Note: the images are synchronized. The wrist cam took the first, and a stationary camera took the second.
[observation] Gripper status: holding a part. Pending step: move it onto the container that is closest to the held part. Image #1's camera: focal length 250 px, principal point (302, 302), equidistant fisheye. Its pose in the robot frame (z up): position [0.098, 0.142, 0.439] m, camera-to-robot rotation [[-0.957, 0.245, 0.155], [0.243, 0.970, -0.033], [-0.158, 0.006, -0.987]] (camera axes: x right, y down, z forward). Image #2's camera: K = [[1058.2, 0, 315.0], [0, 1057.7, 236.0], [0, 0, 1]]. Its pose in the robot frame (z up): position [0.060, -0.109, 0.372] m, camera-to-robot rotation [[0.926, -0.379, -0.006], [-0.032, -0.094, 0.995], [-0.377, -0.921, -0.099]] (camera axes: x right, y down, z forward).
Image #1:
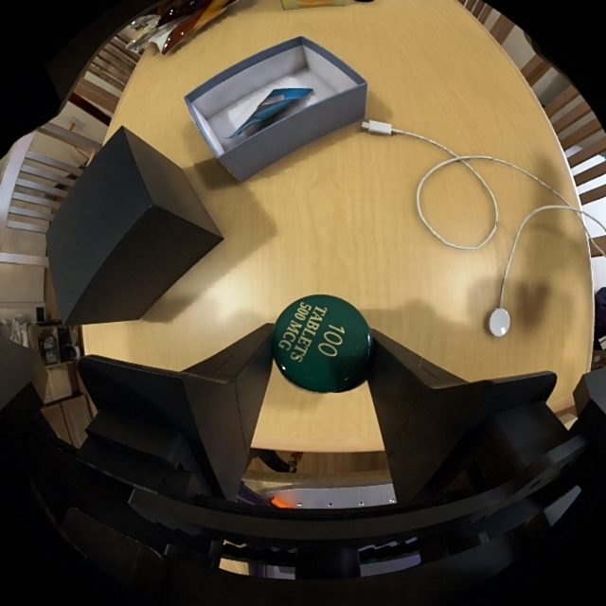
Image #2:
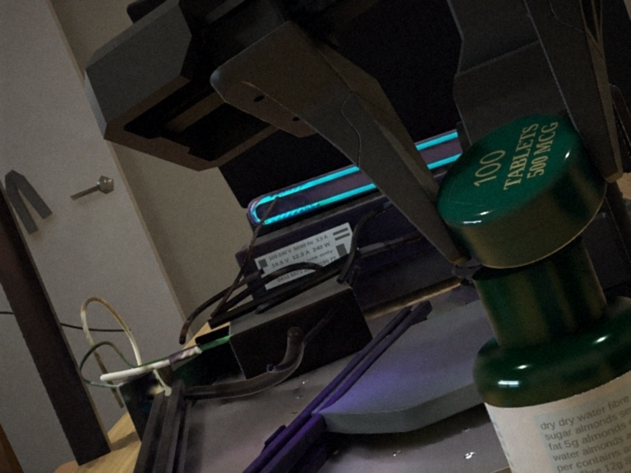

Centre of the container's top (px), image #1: (335, 363)
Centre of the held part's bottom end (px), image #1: (319, 350)
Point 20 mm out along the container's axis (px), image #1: (333, 375)
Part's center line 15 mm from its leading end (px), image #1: (322, 341)
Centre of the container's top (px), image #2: (526, 257)
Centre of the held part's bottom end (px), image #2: (536, 213)
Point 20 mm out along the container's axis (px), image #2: (499, 188)
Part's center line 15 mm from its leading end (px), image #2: (507, 171)
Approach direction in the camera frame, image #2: [0.38, 0.92, 0.10]
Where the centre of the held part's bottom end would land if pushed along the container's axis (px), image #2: (552, 255)
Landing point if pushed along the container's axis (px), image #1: (321, 345)
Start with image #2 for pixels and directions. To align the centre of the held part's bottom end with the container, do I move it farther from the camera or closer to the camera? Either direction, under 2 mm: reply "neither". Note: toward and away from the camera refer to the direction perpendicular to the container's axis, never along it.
Farther
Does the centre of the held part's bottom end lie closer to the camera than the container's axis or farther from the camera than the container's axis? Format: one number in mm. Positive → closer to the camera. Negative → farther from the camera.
9.6
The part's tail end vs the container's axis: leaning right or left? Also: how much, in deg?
Left, 11°
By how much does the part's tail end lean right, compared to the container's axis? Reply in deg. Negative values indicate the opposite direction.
-11
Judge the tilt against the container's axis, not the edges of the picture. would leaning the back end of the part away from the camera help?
yes
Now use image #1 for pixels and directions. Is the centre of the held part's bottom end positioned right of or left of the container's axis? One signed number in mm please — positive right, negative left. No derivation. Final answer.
-7.1
